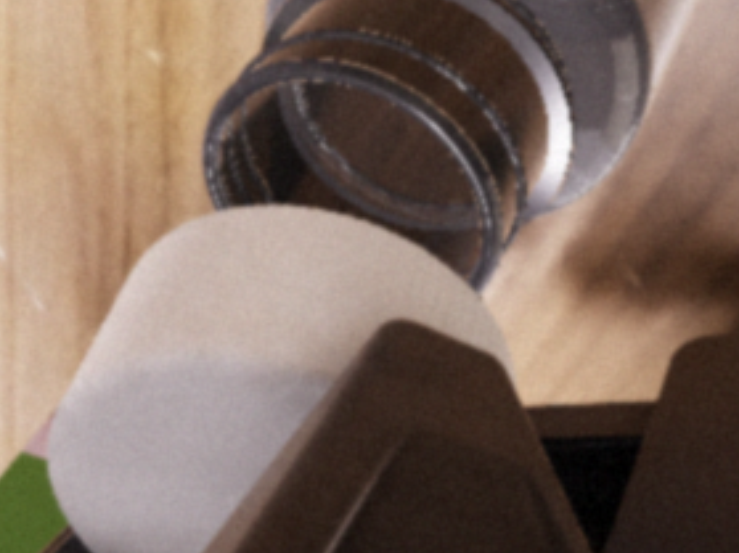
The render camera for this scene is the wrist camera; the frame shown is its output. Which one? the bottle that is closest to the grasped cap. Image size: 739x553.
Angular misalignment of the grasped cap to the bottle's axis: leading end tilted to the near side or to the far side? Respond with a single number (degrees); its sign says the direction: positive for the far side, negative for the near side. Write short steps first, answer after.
If it were straight, the grasped cap would be seen about 53° from end-on
It's seen about 46° from end-on
Its back end leans 53 - 46 = 7° to the near side, so its leading end points to the far side
=> 7
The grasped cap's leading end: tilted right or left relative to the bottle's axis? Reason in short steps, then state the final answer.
Leading end at (308, 367)
10 mm back along its center line: (282, 447)
If it were straight, that would be at (259, 444)
The difference has a component of 20.5 px right
At about 11.71 px/mm, that's 20.5 / 11.71 = 1.8 mm
Its back end leans asin(1.8 / 10) = 10° that way, so its leading end points left
=> left
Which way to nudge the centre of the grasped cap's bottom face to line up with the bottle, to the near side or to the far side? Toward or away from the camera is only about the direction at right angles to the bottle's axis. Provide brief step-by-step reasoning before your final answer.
Leading end at (308, 367), bottle at (340, 207)
Gap along the axis ≈ 17.8 mm
Pushed straight on, it lands at (383, 250)
Its miss has a component of 12.3 px to the far side
Scale that way ≈ 6.86 px/mm
Offset = 12.3 / 6.86 = 1.8 mm
=> near side
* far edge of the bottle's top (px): (284, 295)
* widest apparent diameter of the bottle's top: 330 px
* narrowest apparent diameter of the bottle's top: 232 px
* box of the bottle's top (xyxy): [198, 64, 500, 330]
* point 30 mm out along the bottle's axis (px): (194, 412)
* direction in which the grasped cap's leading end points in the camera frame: [0.30, -0.60, 0.74]
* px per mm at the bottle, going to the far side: 6.9
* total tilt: 13 deg
